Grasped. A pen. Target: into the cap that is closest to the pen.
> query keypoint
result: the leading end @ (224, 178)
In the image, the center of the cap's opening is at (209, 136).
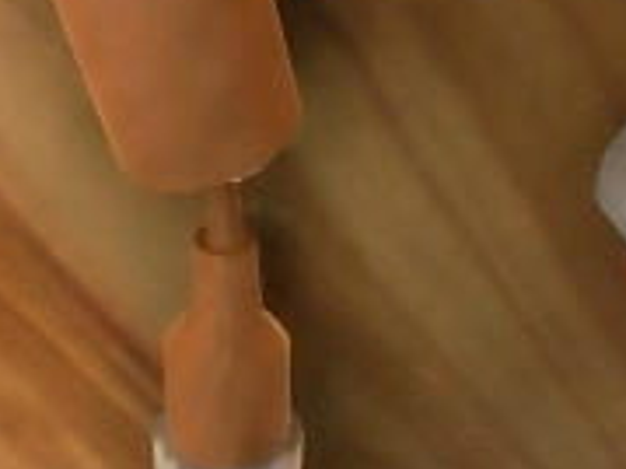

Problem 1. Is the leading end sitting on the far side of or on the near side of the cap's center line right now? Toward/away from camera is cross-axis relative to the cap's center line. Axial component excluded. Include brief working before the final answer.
Leading end at (224, 178), cap at (209, 136)
Gap along the axis ≈ 4.7 mm
Pushed straight in, it lands at (205, 119)
Its miss has a component of 17.8 px to the far side
Scale that way ≈ 8.31 px/mm
Offset = 17.8 / 8.31 = 2.1 mm
So: Far side
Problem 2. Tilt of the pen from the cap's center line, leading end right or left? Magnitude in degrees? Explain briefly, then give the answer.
Leading end at (224, 178)
20 mm back along its center line: (227, 391)
If it were straight, that would be at (290, 383)
The difference has a component of 62.6 px left
At about 12.13 px/mm, that's 62.6 / 12.13 = 5.2 mm
Its rear end leans asin(5.2 / 20) = 15° that way, so its leading end points right
So: 15 degrees right
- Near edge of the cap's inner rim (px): (224, 182)
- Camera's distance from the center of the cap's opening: 9.0 cm
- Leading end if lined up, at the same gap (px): (228, 195)
